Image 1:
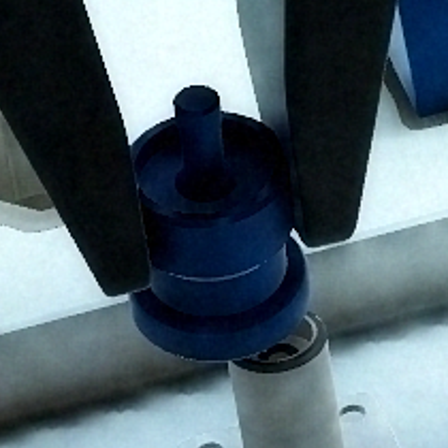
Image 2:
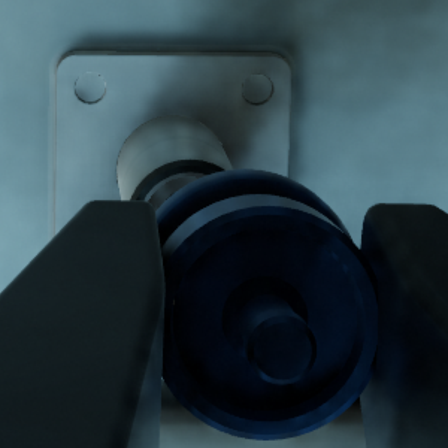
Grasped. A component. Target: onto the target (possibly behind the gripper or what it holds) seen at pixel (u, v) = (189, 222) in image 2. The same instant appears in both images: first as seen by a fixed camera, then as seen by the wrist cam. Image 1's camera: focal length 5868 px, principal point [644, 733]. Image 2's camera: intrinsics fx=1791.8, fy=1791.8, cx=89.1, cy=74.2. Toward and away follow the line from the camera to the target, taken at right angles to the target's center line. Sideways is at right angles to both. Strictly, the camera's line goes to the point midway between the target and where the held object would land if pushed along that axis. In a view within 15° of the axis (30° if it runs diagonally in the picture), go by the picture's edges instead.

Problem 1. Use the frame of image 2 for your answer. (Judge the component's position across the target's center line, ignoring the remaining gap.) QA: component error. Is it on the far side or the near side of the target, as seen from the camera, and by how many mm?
Far side, 4 mm
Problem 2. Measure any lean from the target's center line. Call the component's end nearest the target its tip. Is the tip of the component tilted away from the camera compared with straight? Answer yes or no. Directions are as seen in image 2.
yes
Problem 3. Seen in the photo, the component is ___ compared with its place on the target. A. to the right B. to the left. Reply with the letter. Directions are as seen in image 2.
A
